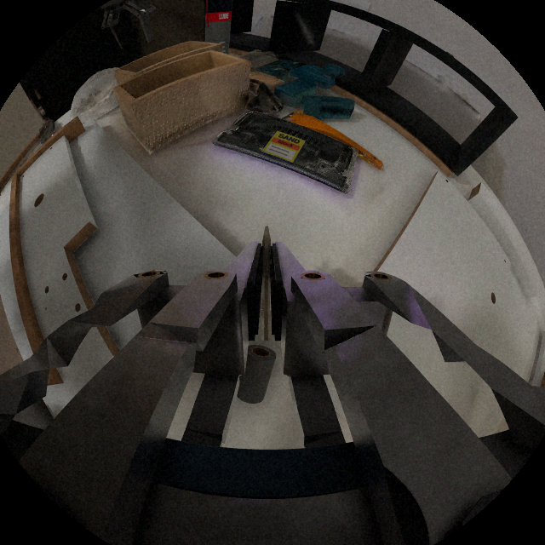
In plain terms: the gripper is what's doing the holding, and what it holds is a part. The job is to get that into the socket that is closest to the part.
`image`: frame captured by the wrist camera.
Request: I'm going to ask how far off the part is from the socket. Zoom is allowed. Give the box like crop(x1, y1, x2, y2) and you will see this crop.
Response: crop(200, 290, 300, 390)
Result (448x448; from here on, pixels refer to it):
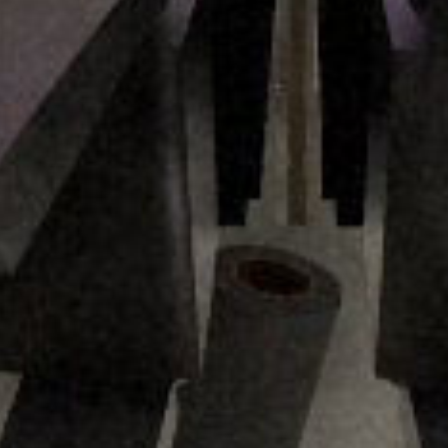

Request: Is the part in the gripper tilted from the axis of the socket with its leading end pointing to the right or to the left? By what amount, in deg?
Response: 13° right

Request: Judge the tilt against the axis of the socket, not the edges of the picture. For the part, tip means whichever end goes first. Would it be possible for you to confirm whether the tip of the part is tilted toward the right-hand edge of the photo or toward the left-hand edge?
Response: It is tilted toward the right-hand edge.

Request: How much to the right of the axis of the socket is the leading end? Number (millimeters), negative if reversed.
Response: 1.2

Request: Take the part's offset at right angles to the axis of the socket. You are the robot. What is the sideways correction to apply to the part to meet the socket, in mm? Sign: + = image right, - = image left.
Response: -1.2 mm

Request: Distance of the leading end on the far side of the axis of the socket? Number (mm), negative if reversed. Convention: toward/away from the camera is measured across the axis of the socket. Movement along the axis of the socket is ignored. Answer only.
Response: -0.7

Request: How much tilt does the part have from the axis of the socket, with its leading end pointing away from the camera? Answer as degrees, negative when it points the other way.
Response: 2

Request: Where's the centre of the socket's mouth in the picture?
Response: (273, 277)

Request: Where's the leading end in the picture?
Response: (296, 218)

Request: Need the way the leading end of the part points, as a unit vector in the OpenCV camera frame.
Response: [-0.01, 0.99, 0.11]

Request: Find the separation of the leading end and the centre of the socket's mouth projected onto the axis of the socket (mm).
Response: 10.7

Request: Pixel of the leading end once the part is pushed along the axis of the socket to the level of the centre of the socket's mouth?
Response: (280, 281)
